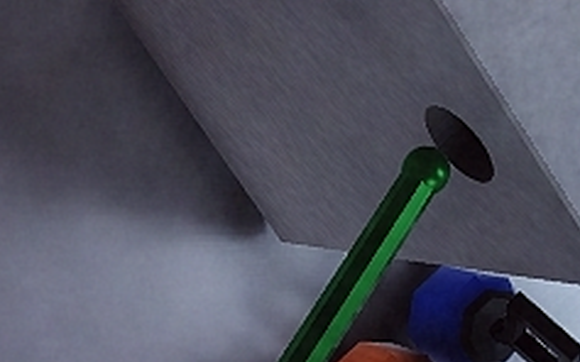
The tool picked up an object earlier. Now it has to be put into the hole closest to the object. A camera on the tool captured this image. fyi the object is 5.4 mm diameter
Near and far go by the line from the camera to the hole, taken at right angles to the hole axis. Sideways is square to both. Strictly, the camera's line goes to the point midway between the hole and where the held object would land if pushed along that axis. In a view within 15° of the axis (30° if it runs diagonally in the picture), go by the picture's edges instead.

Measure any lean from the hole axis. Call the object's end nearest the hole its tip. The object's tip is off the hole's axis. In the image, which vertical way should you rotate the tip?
Down
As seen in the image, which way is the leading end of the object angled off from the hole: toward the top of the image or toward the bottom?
top
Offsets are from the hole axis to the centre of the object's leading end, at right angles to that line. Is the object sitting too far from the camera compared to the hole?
No
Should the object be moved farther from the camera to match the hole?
Yes
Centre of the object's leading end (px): (439, 150)
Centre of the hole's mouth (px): (458, 144)
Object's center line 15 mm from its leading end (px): (363, 267)
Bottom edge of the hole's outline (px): (490, 181)
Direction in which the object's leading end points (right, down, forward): [0.49, -0.78, 0.39]
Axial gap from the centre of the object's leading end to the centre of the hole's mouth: 6 mm
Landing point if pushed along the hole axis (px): (478, 115)
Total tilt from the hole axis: 17°
